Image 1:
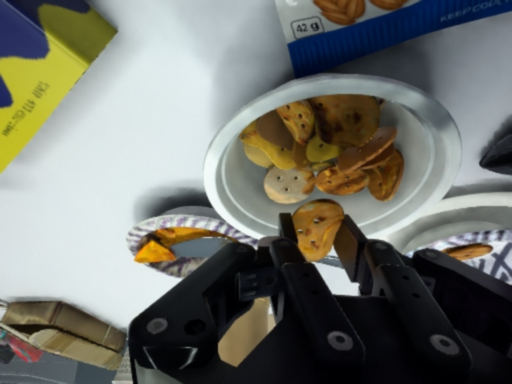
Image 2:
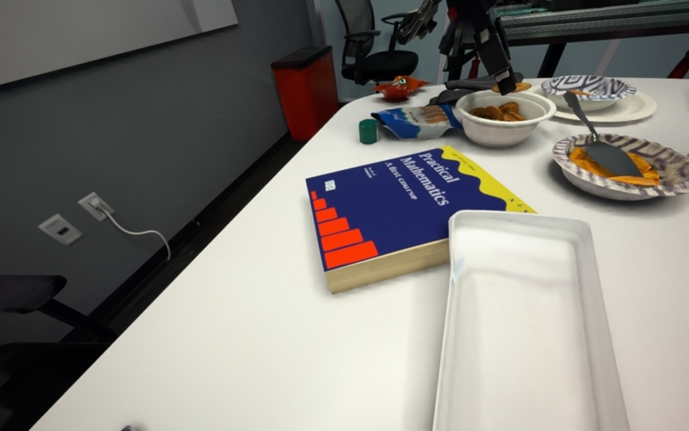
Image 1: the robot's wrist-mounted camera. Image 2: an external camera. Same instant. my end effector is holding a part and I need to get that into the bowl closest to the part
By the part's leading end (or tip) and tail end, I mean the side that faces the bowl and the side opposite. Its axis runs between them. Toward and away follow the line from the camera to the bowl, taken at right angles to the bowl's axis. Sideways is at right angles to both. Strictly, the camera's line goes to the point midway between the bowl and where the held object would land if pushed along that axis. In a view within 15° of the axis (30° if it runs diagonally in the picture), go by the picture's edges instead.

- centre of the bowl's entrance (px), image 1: [323, 191]
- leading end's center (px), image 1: [311, 230]
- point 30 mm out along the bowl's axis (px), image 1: [328, 231]
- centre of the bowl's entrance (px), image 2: [503, 104]
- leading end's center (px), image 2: [510, 89]
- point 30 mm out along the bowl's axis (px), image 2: [509, 86]
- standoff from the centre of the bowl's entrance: 28.6 mm
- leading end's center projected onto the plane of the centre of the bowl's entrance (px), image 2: [504, 106]
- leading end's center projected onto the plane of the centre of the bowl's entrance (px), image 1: [307, 193]
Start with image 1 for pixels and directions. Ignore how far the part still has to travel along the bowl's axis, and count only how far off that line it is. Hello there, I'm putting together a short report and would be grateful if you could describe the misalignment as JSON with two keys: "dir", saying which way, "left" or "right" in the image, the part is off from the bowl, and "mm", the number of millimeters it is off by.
{"dir": "left", "mm": 10.1}
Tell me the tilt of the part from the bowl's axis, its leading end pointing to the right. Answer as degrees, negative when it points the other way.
3
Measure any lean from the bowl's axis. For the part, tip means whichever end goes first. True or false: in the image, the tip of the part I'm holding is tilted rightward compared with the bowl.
True
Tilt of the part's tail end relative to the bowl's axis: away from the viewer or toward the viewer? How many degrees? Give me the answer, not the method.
toward, 8°
